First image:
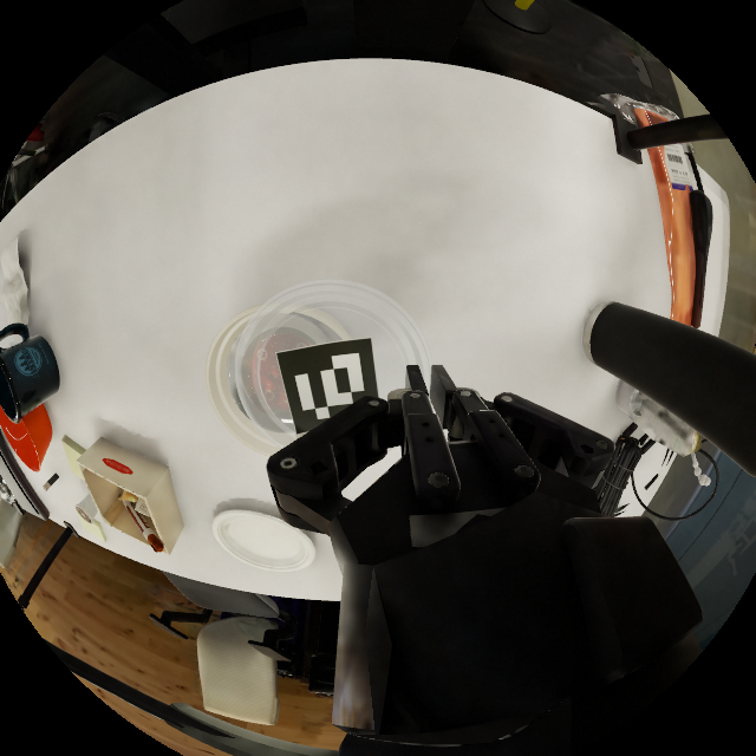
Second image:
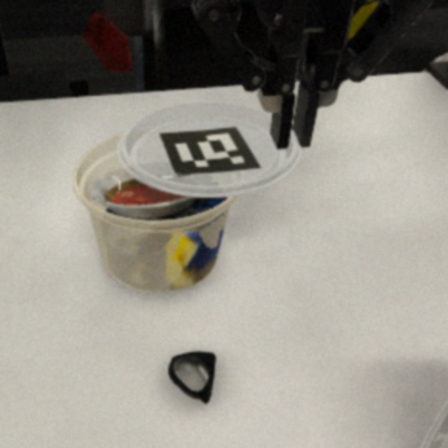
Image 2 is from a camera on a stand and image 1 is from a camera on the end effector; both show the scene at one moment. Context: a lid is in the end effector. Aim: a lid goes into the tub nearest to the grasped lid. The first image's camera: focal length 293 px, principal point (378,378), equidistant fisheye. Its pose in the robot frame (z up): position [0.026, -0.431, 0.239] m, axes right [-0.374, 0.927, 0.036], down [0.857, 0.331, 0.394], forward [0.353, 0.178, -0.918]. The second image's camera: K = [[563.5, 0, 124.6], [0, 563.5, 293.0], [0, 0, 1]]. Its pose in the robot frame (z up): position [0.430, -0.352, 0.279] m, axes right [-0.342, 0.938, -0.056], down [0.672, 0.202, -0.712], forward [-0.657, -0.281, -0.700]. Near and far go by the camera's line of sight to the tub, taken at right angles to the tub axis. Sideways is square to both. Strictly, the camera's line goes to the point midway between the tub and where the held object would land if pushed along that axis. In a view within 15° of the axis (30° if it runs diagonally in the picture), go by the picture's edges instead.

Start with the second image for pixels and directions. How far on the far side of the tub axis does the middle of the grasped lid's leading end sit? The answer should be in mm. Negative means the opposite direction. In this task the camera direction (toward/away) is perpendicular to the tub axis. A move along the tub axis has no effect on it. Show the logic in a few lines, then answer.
The second image: leading end at (207,154), tub at (158,170)
The first image: leading end at (331,379), tub at (282,392)
Let g be the gap along the axis, d the offset away from the second image's camera, and s the offset to the right in the second image
s ≈ 32.4 mm
In the second image it looks 9.4 mm out along the axis: 0.85 g + 0.53 d - 0.03 s = 9.4
In the first image it looks -21.8 mm out along the axis: 0.51 g - 0.76 d - 0.41 s = -21.8
Solving: g = 3.7 mm, d = 13.7 mm
=> 13.7
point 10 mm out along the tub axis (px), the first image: (278,399)
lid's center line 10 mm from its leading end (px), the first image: (330,386)
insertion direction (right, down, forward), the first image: [-0.04, -0.39, 0.92]
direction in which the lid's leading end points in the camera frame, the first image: [-0.04, -0.38, 0.92]
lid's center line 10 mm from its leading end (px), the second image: (207,140)
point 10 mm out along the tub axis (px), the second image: (157,156)
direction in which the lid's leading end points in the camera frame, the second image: [0.06, 0.72, 0.69]
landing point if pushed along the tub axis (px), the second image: (206,158)
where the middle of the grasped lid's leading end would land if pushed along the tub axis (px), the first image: (332,377)

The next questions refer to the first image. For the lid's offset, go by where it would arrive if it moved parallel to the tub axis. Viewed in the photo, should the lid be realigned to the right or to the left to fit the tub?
Left

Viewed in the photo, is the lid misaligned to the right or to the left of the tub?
Right

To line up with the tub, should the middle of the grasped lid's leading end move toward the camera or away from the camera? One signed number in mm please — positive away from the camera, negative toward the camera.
24.3
